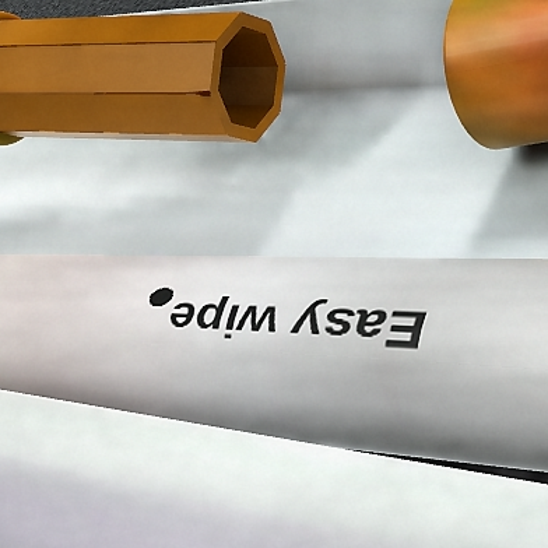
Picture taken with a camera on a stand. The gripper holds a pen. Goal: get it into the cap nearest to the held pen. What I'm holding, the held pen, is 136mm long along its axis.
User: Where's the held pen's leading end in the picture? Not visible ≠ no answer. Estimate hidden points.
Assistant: (248,78)
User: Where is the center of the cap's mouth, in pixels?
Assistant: (486,65)
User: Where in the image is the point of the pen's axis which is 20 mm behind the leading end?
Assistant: (107,78)
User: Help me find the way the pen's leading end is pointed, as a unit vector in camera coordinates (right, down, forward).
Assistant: [0.75, 0.17, -0.64]
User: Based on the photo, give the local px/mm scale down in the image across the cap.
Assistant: 10.5
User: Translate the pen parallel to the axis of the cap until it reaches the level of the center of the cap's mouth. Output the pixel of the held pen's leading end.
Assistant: (470,32)
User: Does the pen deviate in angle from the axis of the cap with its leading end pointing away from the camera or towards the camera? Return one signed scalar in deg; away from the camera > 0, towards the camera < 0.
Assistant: 0.0
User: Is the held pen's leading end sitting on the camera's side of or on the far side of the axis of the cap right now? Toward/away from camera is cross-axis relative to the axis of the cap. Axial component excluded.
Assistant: Camera's side
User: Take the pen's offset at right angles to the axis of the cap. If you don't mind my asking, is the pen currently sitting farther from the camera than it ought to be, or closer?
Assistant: closer
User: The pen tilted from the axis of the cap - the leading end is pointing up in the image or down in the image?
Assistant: Down
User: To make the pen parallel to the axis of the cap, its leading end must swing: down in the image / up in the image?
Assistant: Up
